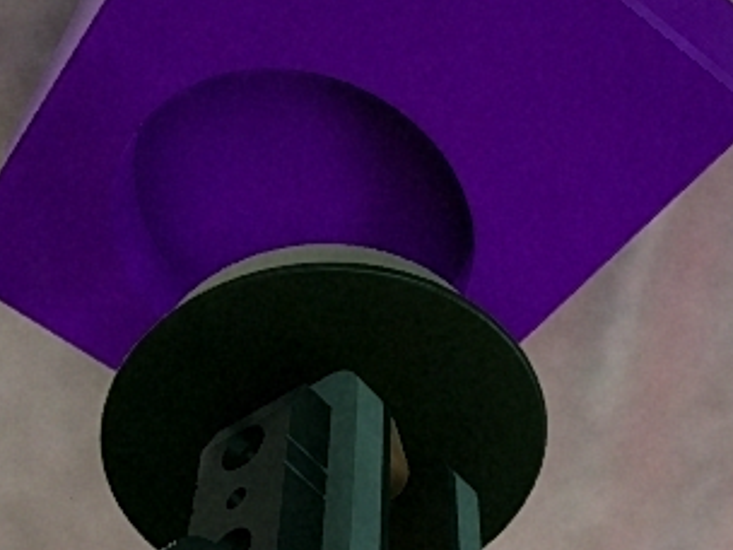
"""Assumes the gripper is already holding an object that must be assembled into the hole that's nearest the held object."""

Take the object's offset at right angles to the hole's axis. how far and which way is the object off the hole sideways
11.4 mm right

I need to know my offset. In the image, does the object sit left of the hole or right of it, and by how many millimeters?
Right of it, 11.4 mm

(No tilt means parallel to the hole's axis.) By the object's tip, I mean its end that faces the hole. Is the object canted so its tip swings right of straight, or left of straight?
Left

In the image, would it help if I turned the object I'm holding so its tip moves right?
Yes

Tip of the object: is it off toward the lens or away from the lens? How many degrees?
Away from the lens, 3°

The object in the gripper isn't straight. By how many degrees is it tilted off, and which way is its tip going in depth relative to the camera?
3°, tip away from the camera

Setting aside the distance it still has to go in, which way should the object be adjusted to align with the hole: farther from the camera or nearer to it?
Farther

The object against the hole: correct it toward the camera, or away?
away

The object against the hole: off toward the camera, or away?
toward the camera
